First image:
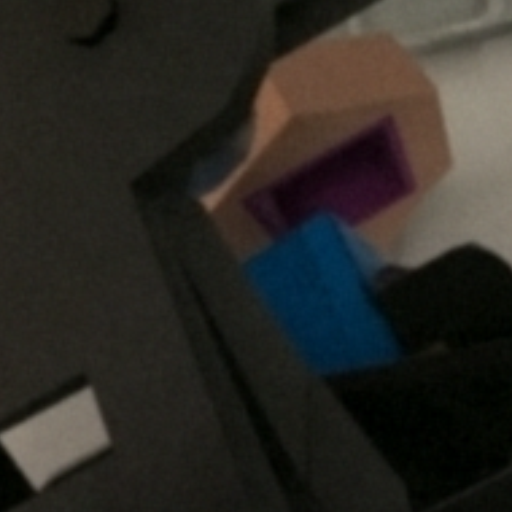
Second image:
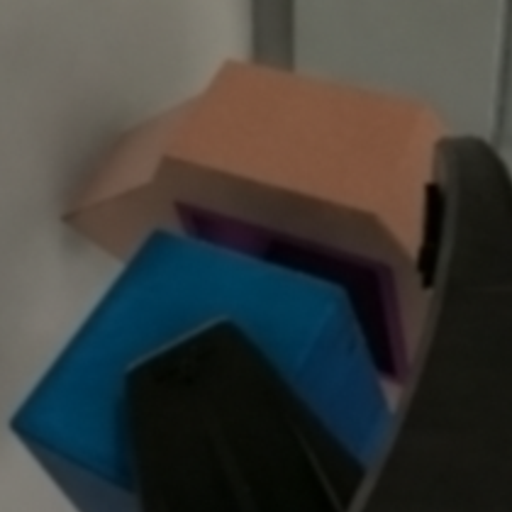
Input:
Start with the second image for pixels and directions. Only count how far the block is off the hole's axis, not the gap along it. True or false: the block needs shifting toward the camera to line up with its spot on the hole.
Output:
False

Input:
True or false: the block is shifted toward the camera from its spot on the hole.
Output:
True

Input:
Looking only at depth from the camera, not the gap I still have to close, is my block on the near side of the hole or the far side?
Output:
It's on the near side.

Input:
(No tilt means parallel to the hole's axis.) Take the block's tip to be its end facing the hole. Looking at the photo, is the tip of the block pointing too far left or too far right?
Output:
It's pointing too far right.

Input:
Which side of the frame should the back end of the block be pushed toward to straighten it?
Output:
Right

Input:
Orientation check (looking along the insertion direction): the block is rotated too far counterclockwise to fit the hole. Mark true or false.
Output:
True

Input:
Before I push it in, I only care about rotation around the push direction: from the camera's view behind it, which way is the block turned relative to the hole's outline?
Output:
Counterclockwise

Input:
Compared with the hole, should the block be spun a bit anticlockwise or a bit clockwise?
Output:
clockwise
